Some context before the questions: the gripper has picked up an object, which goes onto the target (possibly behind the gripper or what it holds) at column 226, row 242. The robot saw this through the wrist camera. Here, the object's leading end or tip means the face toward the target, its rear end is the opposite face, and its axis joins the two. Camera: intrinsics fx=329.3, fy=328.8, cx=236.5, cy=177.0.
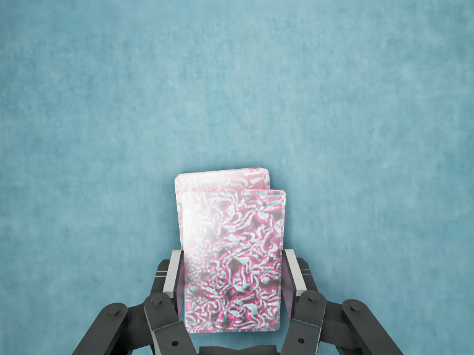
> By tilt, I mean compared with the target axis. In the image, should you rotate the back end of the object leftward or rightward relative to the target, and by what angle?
Leftward, 5.5°

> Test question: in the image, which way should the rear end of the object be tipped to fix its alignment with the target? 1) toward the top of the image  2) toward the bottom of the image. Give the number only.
1

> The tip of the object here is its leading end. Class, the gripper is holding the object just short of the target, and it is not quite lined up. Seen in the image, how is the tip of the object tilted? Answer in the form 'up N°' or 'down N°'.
up 9.7°

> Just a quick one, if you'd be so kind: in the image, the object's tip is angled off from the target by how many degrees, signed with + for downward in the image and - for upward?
-9.7°

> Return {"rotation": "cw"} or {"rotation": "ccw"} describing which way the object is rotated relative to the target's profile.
{"rotation": "cw"}

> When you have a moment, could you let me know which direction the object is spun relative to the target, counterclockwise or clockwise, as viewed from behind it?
Clockwise

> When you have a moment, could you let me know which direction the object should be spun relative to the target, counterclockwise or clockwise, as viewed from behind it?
Counterclockwise

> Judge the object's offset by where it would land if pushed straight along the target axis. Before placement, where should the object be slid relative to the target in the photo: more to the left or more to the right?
It should be slid more to the left.

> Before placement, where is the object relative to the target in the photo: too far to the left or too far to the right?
It's too far to the right.

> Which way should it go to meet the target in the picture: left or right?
Left

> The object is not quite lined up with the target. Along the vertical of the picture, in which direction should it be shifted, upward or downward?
Upward

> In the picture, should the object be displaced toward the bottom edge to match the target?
No

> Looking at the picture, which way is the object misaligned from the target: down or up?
Down
